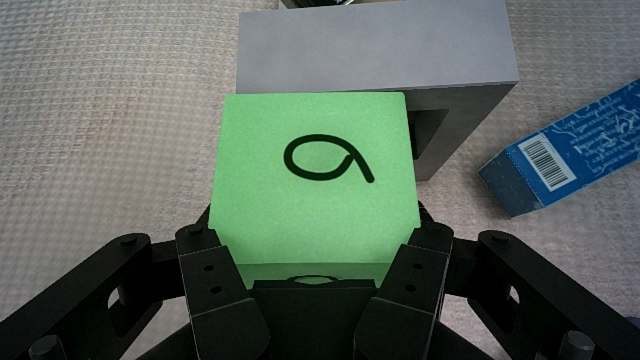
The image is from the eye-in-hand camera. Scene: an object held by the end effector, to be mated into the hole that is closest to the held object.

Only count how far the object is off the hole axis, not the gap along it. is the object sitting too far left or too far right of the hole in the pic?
too far left
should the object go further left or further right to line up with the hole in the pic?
further right
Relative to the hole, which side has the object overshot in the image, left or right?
Left
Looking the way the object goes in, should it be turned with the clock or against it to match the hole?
Against it
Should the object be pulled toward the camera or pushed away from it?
pushed
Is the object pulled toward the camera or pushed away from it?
pulled
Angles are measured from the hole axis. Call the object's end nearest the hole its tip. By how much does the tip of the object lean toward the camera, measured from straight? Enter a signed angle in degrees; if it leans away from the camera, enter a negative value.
-11°
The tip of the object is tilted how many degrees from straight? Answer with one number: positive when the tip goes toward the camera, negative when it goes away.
-11°
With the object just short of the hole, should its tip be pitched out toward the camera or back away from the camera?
Out toward the camera
